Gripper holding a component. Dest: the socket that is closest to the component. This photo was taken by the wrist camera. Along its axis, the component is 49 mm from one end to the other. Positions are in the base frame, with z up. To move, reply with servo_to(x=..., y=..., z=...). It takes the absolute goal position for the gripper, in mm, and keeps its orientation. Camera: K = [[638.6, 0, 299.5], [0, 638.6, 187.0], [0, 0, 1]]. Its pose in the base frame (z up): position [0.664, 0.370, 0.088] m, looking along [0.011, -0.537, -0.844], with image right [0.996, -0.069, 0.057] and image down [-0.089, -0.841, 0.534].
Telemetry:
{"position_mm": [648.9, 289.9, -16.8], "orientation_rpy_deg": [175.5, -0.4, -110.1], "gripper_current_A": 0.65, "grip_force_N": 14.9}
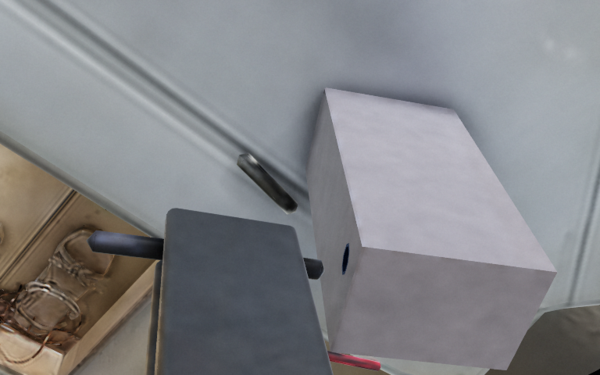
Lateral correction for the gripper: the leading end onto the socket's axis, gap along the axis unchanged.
servo_to(x=648.3, y=287.8, z=-24.5)
